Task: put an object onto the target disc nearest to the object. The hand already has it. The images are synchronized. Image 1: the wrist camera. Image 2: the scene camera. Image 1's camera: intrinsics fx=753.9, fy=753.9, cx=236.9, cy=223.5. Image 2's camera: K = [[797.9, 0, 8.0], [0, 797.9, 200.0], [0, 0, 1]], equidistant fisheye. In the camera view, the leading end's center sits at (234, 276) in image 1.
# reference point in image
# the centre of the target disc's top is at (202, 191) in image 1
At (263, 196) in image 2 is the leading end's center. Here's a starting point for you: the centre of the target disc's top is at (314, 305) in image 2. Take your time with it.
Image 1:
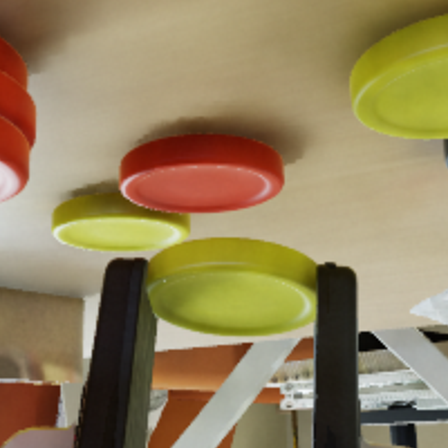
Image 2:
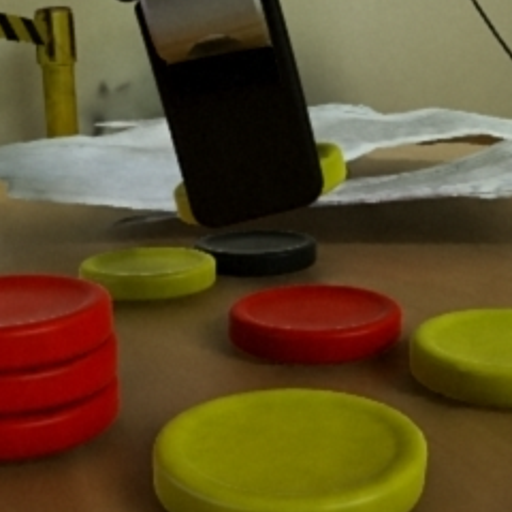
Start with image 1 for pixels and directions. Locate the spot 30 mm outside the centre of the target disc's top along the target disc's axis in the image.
(207, 347)

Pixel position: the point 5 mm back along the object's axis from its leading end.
(233, 303)

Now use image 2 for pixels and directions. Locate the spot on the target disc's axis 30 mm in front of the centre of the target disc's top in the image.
(311, 135)

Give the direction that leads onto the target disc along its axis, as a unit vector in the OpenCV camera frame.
[0.08, 0.99, 0.13]

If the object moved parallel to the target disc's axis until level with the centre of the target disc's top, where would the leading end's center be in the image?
(265, 298)

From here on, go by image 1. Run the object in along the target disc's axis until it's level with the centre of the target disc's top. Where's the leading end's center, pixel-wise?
(230, 174)

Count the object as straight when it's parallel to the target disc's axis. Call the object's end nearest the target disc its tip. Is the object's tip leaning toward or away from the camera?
It's leaning away from the camera.

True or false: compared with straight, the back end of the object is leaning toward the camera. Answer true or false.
true

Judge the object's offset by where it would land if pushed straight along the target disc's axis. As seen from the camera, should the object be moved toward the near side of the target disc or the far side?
far

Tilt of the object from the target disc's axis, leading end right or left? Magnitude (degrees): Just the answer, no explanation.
Right, 5°

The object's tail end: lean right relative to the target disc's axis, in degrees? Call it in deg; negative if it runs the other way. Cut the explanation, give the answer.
-5
